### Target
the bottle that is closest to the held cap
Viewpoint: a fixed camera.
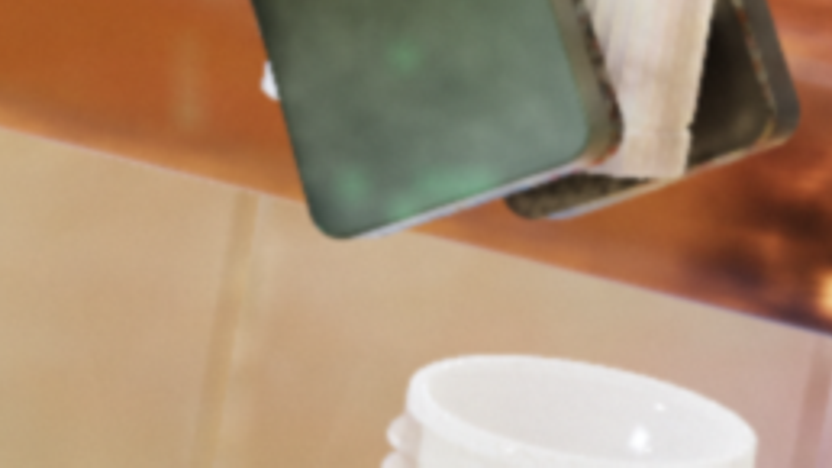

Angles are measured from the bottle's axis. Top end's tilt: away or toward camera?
away
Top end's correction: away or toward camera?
toward
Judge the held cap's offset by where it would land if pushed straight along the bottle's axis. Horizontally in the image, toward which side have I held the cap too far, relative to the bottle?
The left.
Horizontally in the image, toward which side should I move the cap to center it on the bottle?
The right.
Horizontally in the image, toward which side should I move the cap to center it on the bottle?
The right.
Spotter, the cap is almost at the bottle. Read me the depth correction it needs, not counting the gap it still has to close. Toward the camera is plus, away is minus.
+1.4 mm
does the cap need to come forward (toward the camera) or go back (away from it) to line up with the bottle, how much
forward, 1.4 mm
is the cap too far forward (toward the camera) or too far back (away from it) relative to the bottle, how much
too far back, 1.4 mm
